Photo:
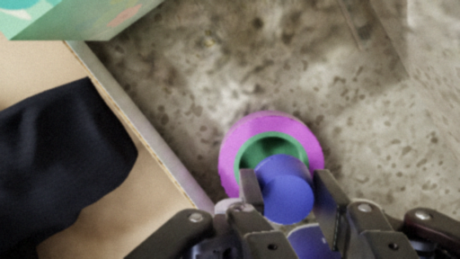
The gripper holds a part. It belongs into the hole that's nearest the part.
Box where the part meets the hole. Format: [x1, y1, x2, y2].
[200, 70, 350, 220]
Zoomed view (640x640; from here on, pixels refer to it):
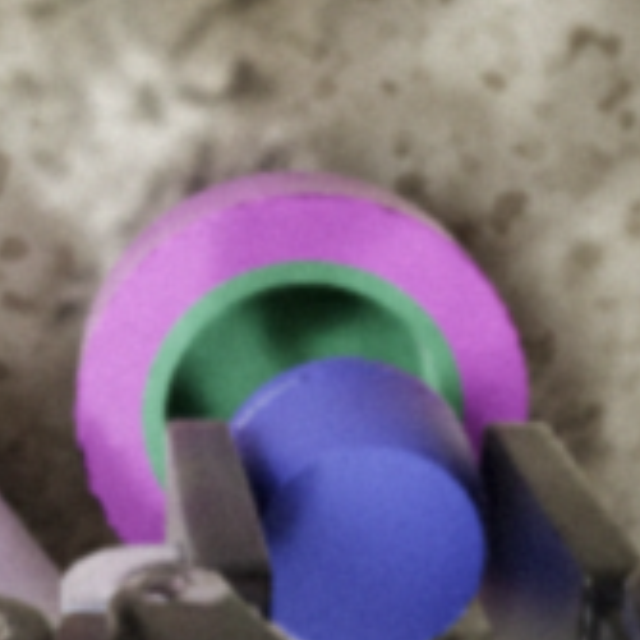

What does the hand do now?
Move the part 2 mm left and 4 mm to the near side. Then slide it straight in.

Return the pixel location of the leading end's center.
(341, 476)

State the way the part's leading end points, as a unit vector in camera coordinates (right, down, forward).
[0.00, -0.25, 0.97]

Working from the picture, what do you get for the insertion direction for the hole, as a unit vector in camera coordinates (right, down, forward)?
[0.00, -0.25, 0.97]

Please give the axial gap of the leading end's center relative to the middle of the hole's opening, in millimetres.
12 mm

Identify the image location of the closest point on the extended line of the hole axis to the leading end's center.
(314, 450)

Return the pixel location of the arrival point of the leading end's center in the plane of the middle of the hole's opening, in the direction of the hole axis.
(328, 440)
